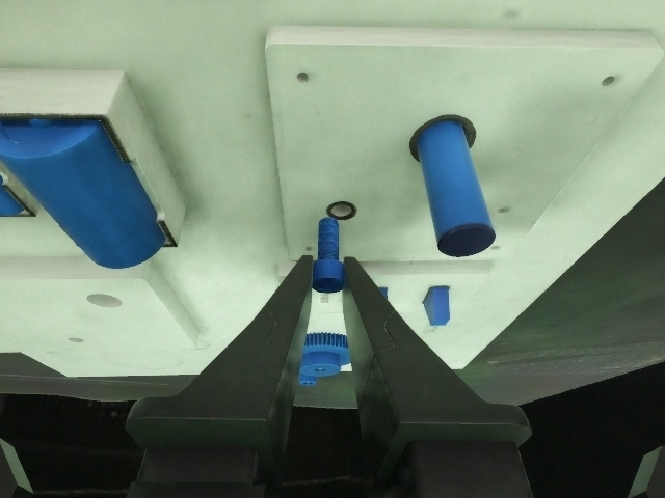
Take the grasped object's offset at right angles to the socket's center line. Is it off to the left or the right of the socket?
left

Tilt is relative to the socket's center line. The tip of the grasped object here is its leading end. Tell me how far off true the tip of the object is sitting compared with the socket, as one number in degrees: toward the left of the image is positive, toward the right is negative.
-2°

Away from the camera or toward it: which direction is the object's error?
Toward the camera.
